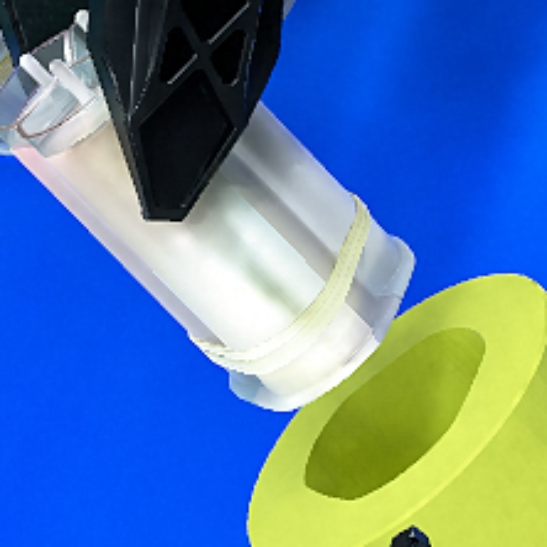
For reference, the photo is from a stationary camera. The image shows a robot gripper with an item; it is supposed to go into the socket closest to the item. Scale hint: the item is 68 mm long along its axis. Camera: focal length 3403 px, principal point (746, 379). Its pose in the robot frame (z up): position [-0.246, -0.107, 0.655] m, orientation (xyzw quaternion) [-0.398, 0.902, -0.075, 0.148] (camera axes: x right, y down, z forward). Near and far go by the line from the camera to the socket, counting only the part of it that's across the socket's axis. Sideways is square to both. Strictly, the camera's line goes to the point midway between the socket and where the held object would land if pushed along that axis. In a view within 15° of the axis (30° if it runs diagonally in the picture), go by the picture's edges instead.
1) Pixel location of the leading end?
(325, 327)

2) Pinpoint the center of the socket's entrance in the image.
(394, 415)

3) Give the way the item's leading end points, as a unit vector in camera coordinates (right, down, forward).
[0.56, 0.64, 0.52]

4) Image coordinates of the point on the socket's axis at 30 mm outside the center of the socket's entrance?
(277, 294)

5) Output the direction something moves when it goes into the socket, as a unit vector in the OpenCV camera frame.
[0.59, 0.66, 0.46]

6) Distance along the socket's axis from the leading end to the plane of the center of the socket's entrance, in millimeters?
17.7 mm

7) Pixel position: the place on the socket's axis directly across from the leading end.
(326, 344)

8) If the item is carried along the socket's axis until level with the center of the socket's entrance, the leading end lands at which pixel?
(392, 397)

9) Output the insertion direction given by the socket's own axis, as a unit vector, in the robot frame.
[-0.69, 0.00, -0.73]

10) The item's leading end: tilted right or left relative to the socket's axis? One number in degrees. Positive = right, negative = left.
0

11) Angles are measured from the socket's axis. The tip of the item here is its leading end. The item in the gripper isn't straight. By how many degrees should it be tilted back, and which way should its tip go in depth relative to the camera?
4°, tip toward the camera

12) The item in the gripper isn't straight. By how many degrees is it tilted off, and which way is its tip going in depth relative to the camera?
4°, tip away from the camera

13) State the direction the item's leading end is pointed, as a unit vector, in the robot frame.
[-0.63, 0.00, -0.77]

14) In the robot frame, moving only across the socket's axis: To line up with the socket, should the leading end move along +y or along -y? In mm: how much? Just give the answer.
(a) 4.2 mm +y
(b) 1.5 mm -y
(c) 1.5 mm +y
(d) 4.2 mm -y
c

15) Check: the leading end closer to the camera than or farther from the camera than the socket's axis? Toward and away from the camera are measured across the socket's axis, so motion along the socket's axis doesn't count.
Farther
